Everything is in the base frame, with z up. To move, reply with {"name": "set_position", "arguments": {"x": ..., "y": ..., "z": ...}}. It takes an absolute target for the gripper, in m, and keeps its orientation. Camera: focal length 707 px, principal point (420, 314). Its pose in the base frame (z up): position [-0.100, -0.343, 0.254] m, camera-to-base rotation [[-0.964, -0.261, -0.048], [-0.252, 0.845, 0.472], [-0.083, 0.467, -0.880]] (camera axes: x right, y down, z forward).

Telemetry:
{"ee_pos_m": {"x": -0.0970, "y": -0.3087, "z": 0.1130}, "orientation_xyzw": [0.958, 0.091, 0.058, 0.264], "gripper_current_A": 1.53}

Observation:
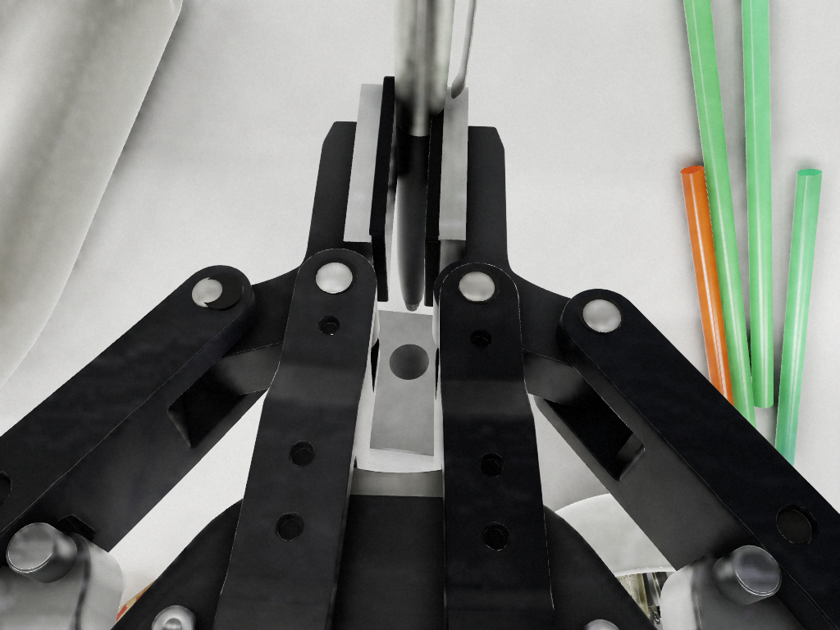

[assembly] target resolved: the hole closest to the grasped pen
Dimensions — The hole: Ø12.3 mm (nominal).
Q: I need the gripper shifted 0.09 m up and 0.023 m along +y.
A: {"name": "set_position", "arguments": {"x": -0.0970, "y": -0.2857, "z": 0.2030}}
